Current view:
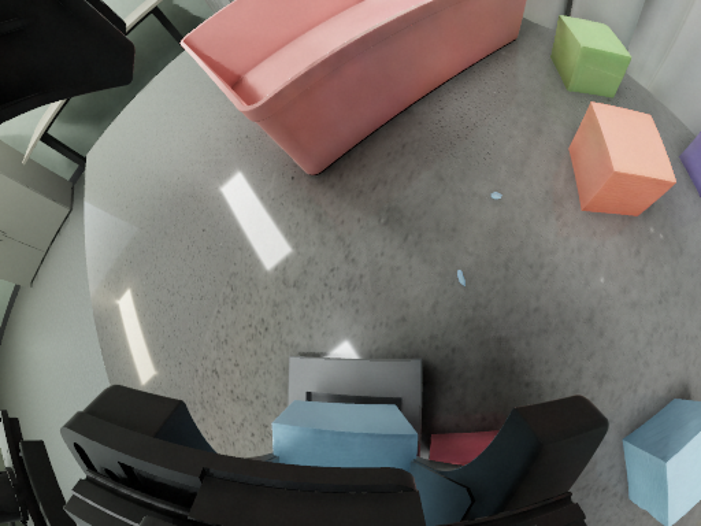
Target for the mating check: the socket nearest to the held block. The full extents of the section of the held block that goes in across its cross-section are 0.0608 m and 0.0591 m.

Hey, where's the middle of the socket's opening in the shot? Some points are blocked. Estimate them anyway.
(351, 440)
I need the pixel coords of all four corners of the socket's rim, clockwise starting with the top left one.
(306, 391), (402, 396), (398, 486), (305, 475)
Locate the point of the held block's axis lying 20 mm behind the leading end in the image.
(342, 459)
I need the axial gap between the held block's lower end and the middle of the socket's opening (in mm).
19
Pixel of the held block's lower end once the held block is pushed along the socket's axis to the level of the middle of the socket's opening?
(351, 440)
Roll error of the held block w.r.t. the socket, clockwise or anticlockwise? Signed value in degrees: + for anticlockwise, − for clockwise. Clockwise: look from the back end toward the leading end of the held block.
-1
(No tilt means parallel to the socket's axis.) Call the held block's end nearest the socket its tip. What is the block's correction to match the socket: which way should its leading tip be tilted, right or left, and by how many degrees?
Right, 16 degrees
